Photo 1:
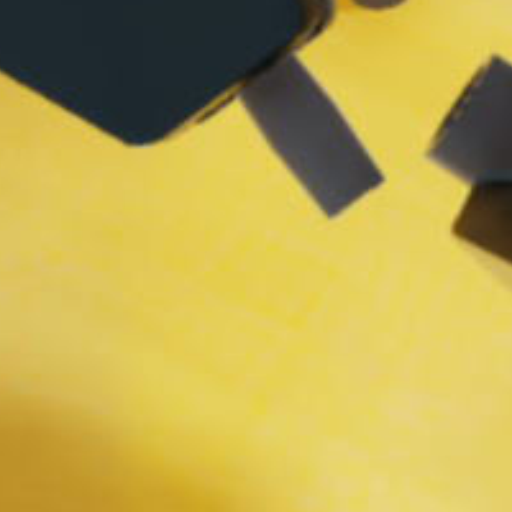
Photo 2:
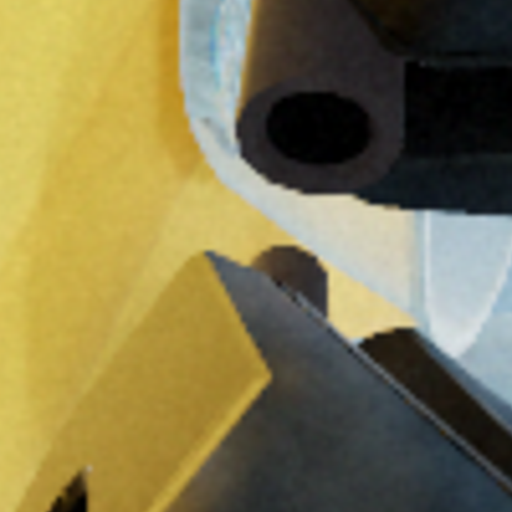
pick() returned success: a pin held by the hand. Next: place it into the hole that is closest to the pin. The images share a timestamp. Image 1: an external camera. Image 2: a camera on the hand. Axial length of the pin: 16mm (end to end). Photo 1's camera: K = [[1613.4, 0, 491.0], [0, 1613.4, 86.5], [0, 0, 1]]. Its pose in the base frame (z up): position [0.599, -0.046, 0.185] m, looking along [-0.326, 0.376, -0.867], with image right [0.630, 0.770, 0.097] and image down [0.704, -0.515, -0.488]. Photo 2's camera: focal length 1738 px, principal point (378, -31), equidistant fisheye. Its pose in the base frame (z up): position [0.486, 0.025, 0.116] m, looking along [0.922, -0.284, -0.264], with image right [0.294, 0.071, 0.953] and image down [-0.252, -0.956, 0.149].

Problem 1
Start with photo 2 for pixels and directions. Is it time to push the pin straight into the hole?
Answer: No. Swing the pin's tail end 20° away from the viewer, pivoting on its leading end. Shift the pin 0.9 mm to the right and 9.0 mm toward the viewer. Then push it straight in.

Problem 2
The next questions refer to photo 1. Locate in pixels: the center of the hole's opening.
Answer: (458, 104)

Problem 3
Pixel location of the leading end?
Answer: (358, 200)

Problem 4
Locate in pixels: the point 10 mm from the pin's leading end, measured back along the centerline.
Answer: (267, 77)

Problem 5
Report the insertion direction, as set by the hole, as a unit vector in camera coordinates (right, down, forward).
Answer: [0.83, 0.56, 0.08]

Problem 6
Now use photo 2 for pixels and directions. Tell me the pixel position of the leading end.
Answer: (286, 282)

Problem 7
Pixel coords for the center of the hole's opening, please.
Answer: (317, 137)

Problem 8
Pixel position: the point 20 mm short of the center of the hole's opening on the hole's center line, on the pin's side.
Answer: (288, 462)

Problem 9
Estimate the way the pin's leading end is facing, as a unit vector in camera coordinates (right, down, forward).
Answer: [0.01, -0.31, 0.95]

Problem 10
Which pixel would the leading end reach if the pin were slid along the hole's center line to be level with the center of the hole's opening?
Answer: (289, 253)

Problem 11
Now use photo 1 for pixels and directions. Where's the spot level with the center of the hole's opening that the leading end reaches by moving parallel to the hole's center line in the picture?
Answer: (384, 217)

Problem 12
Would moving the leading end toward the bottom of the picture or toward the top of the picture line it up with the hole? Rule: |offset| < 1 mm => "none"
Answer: Up

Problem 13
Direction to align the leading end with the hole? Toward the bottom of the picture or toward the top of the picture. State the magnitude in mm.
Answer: 8.9 mm up
